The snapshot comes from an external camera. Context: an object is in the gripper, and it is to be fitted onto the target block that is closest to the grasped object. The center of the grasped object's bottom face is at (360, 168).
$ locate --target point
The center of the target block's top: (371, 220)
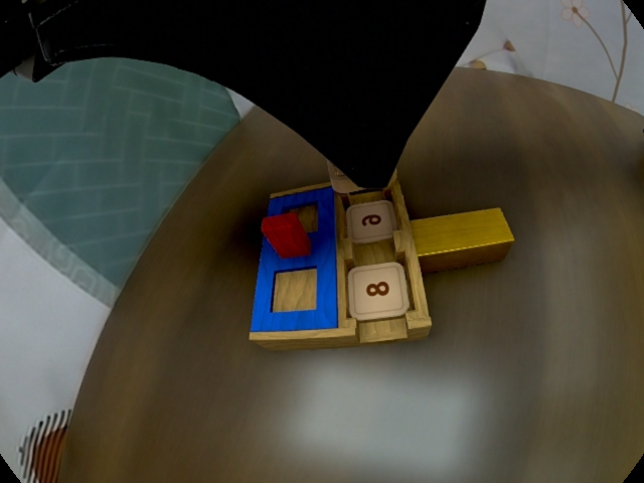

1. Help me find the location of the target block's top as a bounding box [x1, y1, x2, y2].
[344, 198, 400, 245]

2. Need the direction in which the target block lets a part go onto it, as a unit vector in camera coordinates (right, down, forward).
[0.26, 0.56, 0.79]

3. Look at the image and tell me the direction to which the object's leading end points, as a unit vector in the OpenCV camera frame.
[0.21, 0.57, 0.80]

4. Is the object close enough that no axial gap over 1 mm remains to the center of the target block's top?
No

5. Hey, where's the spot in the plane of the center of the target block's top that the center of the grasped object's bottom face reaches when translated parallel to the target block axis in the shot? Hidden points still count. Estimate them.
(371, 220)

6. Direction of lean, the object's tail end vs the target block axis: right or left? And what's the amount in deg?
Right, 2.6°

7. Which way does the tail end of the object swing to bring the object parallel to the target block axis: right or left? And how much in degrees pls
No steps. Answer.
Left, 2.6°

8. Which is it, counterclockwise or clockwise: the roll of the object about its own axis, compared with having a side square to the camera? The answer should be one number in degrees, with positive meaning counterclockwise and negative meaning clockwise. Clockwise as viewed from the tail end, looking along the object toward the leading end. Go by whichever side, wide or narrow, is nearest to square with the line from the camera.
5.9

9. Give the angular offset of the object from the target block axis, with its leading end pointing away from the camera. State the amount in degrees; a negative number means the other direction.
0.1

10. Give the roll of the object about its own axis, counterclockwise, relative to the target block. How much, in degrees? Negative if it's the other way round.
5.4

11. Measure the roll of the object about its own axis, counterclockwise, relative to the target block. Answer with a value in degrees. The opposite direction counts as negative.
5.4
